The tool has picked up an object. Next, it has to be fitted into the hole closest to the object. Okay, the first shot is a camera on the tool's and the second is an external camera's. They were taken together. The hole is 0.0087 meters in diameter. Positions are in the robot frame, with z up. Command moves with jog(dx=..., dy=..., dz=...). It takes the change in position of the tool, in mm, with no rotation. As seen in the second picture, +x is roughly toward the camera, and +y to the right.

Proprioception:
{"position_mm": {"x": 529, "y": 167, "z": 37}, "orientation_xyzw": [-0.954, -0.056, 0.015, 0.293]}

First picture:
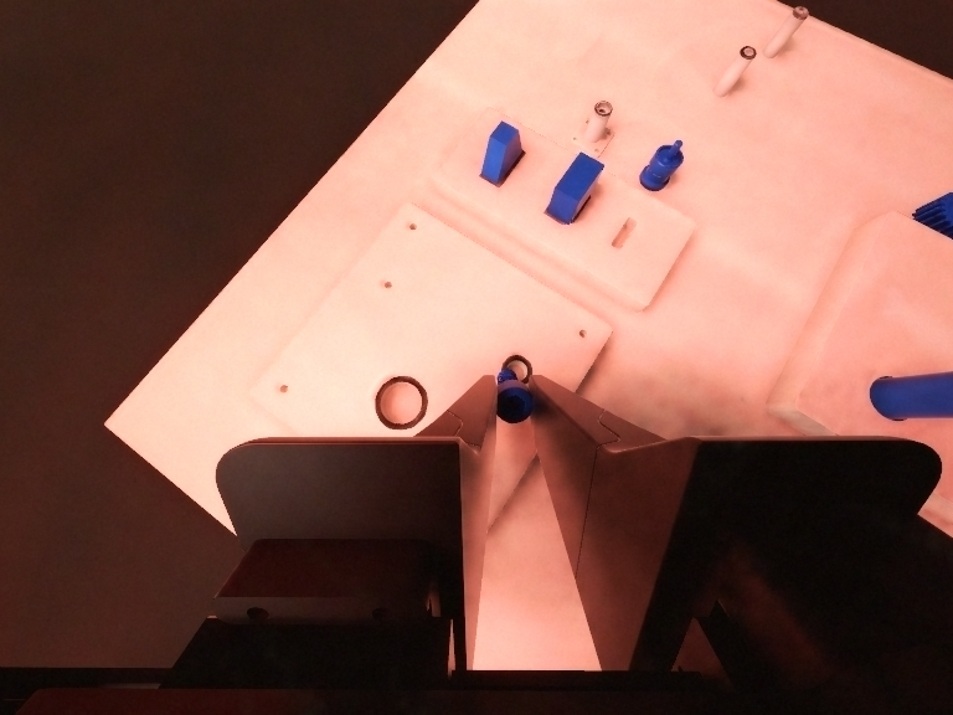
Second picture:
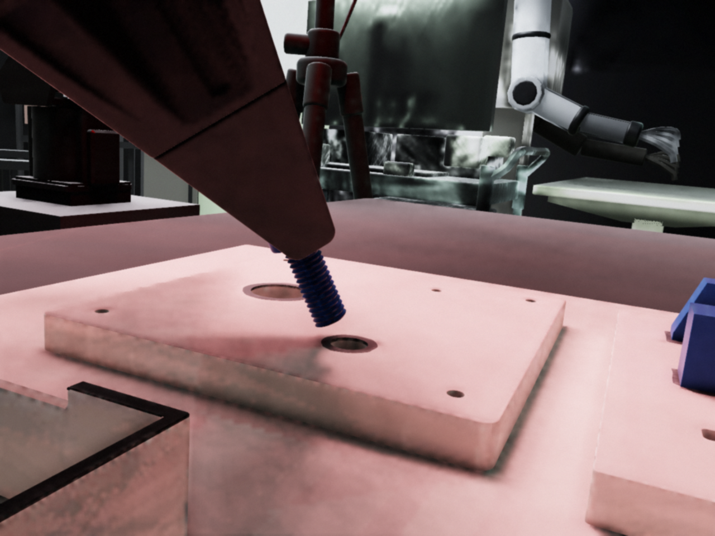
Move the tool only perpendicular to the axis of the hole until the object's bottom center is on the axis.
jog(dx=4, dy=4, dz=0)
